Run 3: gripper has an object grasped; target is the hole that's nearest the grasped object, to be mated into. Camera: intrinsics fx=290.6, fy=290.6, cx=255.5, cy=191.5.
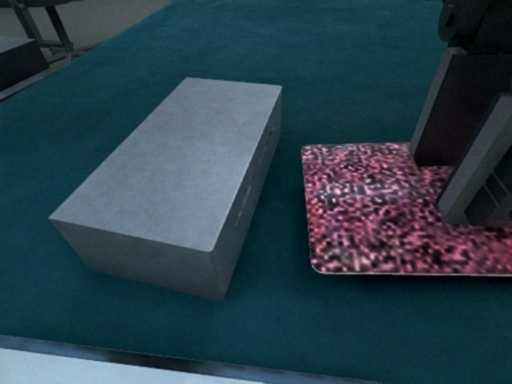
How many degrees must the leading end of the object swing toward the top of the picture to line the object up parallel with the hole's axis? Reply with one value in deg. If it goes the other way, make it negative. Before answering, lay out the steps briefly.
Leading end at [305, 194]
30 mm back along its center line: [399, 193]
If it were straight, that would be at [401, 209]
The difference has a component of 15.7 px toward the top of the picture
At about 3.16 px/mm, that's 15.7 / 3.16 = 5.0 mm
Its tail end leans asin(5.0 / 30) = 10° that way, so its leading end points toward the bottom of the picture
So: 10
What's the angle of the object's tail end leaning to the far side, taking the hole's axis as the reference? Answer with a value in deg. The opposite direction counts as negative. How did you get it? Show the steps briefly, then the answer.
If it were straight, the object would be seen about 88° from end-on
It's seen about 94° from end-on
Its tail end leans 94 - 88 = 6° to the far side, so its leading end points to the near side
So: 6
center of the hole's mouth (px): [258, 165]
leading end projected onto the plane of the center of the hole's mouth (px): [253, 185]
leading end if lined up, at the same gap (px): [309, 172]
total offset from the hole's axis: 7.9 mm
